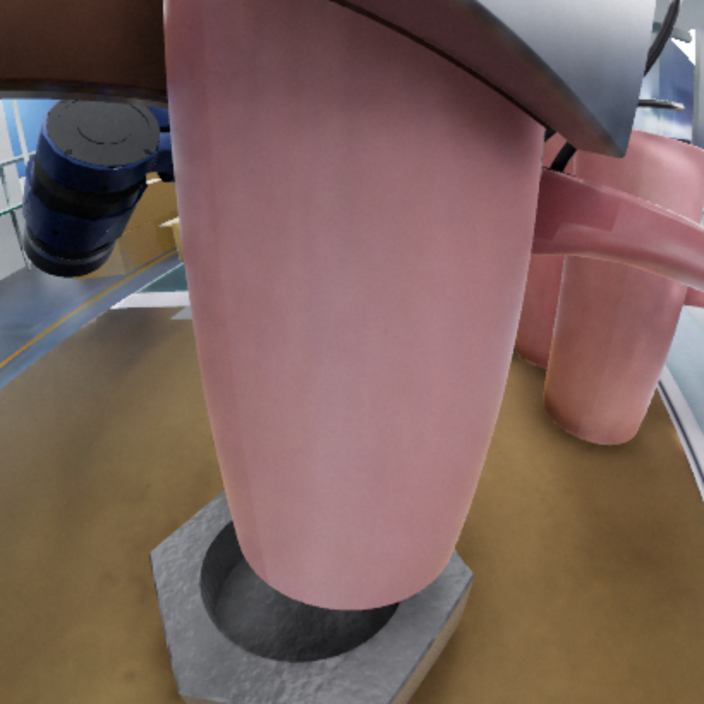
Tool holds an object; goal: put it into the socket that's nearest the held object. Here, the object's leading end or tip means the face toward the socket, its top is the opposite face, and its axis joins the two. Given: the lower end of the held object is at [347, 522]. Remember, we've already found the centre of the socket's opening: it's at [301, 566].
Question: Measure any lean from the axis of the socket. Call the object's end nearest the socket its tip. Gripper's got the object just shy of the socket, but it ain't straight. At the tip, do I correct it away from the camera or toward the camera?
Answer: Away

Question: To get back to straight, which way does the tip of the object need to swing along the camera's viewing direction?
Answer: Away from the camera

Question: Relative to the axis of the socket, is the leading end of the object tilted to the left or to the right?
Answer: Left

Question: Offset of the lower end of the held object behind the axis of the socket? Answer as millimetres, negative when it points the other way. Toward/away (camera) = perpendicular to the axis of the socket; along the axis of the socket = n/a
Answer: 0

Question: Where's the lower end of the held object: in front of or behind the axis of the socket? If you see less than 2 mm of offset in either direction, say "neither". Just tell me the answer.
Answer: neither

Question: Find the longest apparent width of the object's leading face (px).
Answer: 218

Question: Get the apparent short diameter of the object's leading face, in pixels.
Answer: 158

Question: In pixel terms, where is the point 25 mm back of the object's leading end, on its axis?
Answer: [352, 387]

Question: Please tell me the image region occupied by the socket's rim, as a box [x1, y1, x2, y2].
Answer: [199, 492, 407, 662]

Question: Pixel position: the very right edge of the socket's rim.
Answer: [405, 555]

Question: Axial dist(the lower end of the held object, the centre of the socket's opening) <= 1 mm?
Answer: No

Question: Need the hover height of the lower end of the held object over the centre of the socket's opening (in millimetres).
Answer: 10

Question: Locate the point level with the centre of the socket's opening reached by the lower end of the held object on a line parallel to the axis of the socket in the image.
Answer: [348, 560]

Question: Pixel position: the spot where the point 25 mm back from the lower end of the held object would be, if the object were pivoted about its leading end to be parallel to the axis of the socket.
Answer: [340, 392]
